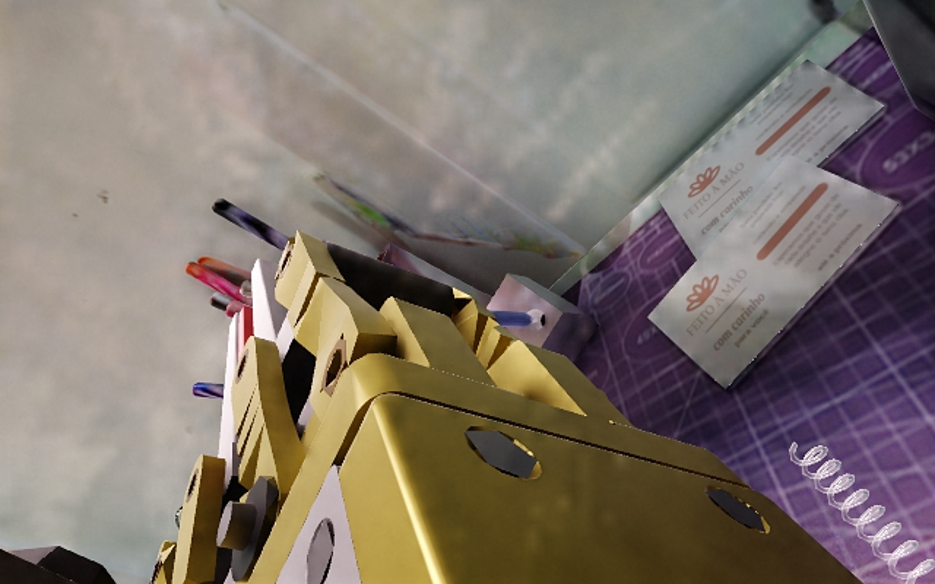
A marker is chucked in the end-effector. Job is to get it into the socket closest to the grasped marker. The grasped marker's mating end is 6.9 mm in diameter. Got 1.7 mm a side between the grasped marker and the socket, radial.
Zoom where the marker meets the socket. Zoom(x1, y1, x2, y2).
zoom(470, 250, 620, 400)
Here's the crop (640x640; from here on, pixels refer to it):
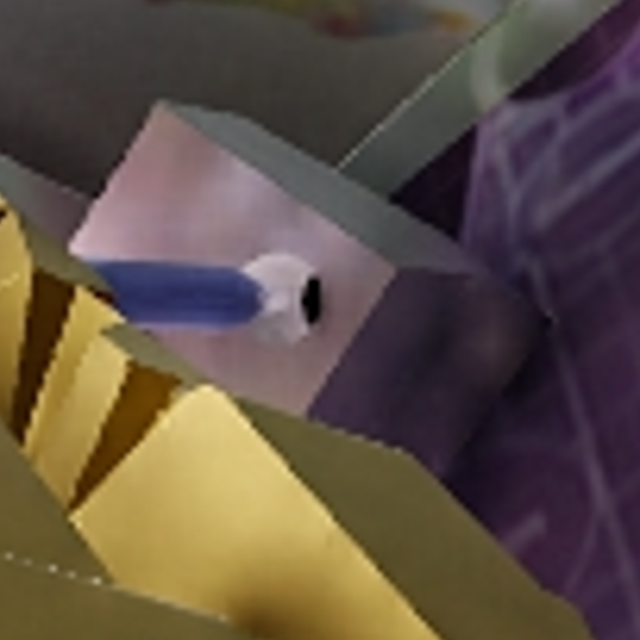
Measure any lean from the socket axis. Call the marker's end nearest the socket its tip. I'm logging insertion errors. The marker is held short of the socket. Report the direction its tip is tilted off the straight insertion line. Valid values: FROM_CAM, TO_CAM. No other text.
TO_CAM
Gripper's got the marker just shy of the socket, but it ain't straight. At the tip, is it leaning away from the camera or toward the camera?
Toward
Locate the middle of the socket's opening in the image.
(277, 299)
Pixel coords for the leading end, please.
(284, 300)
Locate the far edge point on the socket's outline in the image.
(233, 297)
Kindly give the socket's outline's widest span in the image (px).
93
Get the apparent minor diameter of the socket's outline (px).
87
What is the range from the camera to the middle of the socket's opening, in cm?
30.3 cm
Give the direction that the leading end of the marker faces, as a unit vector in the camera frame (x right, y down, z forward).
[0.53, 0.06, 0.85]
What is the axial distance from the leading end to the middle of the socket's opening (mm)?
2.1
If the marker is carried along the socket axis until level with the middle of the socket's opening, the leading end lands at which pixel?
(291, 301)
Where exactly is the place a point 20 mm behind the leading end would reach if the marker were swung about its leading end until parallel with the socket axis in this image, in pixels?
(216, 298)
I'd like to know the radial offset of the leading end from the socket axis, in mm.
1.6
